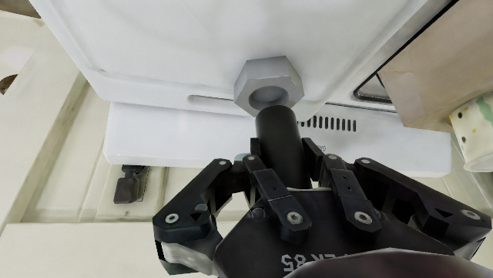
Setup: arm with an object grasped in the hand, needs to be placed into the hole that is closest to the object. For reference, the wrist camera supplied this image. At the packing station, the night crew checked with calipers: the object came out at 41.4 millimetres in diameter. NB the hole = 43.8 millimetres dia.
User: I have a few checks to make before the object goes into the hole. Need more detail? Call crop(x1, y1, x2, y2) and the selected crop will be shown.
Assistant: crop(200, 70, 400, 270)
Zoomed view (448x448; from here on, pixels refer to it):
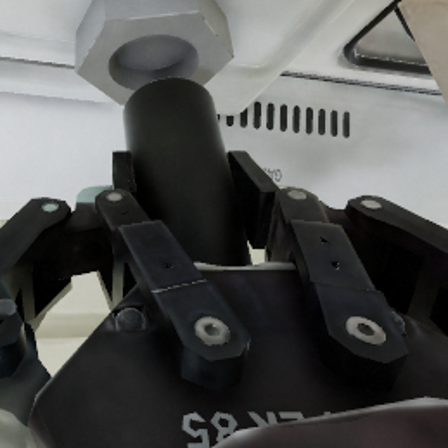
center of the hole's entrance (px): (153, 66)
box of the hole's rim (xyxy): [108, 34, 198, 91]
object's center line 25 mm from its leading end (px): (174, 152)
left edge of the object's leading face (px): (122, 117)
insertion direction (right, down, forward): [-0.02, -0.90, 0.43]
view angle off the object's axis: 43.6°
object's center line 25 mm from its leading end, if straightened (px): (172, 161)
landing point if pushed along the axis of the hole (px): (162, 64)

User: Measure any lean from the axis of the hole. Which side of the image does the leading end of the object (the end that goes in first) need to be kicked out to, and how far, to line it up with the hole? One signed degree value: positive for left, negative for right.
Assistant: -2.1°

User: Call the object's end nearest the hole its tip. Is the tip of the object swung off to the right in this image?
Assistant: No.

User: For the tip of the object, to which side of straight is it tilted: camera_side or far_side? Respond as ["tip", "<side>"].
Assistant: ["tip", "far_side"]

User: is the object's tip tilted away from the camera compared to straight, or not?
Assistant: yes
